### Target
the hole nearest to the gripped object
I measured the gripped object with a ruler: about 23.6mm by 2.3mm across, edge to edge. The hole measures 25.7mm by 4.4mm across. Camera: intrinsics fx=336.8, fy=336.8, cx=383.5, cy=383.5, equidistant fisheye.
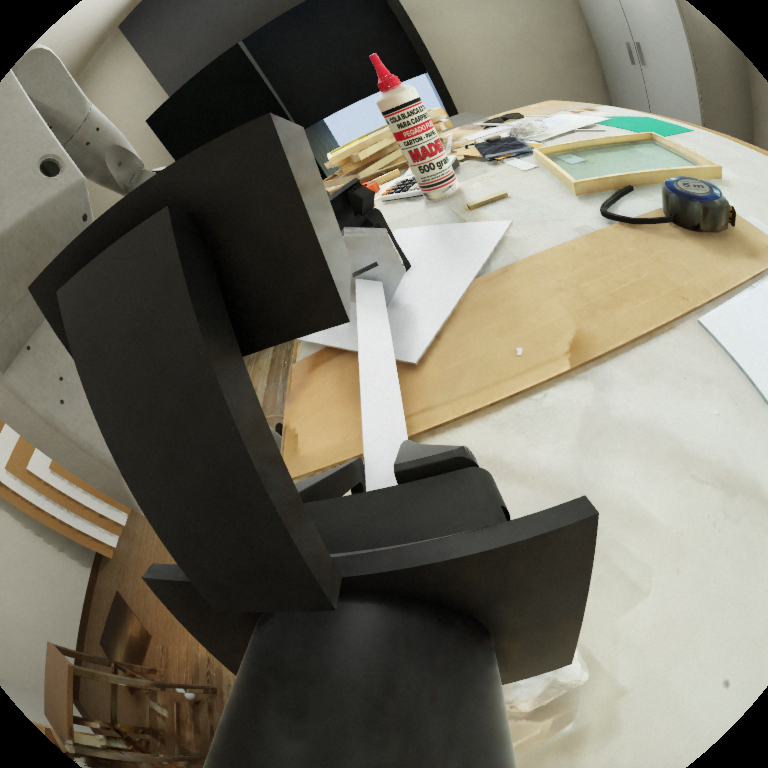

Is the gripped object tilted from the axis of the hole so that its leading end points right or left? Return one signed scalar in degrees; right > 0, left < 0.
1
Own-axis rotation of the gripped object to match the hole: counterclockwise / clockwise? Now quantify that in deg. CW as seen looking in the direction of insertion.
36 degrees counterclockwise
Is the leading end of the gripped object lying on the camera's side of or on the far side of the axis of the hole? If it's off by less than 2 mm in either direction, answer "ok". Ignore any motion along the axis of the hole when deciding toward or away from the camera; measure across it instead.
far side
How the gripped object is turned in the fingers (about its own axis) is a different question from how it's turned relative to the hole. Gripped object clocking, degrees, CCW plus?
-26°
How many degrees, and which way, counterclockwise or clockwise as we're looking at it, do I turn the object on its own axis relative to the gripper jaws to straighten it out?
26 degrees counterclockwise
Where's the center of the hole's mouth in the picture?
(364, 269)
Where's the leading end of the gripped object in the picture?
(368, 281)
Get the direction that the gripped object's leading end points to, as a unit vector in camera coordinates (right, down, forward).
[-0.09, -0.72, 0.69]
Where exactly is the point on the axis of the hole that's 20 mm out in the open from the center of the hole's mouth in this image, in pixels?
(365, 280)
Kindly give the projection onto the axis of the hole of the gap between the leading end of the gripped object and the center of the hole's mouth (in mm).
3.2
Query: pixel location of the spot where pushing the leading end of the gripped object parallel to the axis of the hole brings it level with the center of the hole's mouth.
(368, 279)
